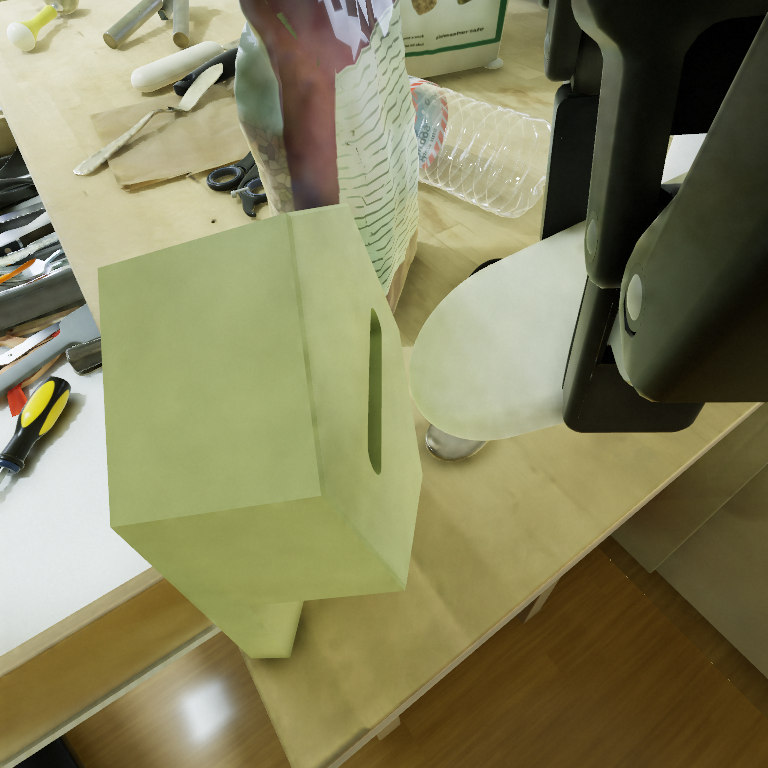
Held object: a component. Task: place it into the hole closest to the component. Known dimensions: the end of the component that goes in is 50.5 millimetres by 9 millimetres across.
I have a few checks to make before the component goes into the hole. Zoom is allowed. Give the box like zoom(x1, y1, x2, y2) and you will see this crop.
zoom(320, 240, 630, 550)
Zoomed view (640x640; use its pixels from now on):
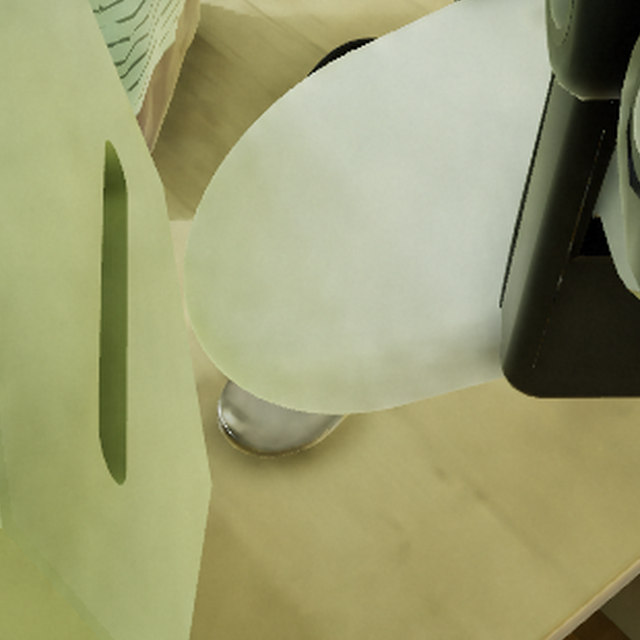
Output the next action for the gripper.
Tilt the component's back end 9.0° toward the bottom of the picture and 19.1° to the far side, pivoting on its leading end. Move the component 1 mm to the near side. Then guide it straight in.
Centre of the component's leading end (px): (190, 279)
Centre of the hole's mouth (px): (114, 294)
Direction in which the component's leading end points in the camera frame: [-0.79, 0.31, 0.53]
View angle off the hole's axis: 75.8°
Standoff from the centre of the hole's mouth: 10 mm
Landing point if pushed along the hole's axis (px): (116, 293)
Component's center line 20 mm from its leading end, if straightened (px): (352, 246)
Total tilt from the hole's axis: 21.1°
